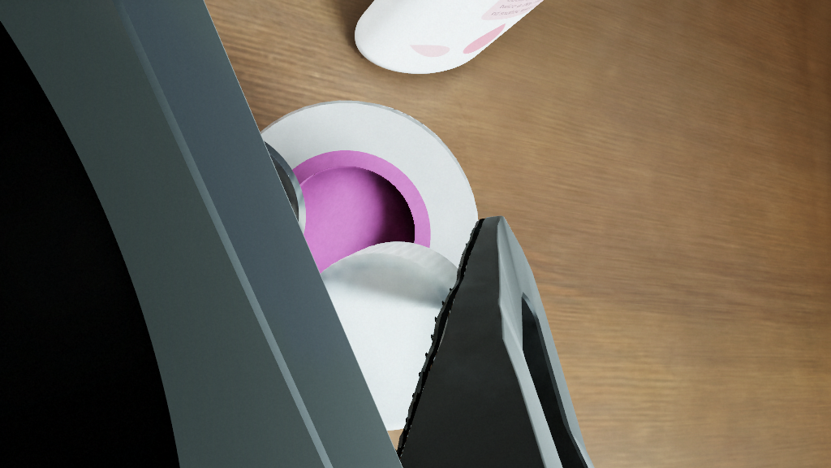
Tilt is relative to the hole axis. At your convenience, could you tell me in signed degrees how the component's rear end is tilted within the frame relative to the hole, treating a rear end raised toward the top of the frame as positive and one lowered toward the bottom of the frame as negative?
+4°

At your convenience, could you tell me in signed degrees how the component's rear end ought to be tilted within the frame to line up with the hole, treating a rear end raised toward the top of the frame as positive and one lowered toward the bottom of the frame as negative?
-4°

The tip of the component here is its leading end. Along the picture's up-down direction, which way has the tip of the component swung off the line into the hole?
Downward

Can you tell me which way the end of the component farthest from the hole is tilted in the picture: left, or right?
Left

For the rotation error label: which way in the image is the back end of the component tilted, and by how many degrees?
Left, 12°

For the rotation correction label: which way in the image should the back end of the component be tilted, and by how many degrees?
Right, 12°

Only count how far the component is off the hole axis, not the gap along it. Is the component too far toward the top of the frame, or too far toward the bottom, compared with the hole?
Too far toward the bottom

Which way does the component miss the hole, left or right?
right

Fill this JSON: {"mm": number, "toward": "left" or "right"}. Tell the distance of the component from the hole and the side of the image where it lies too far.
{"mm": 13.3, "toward": "right"}
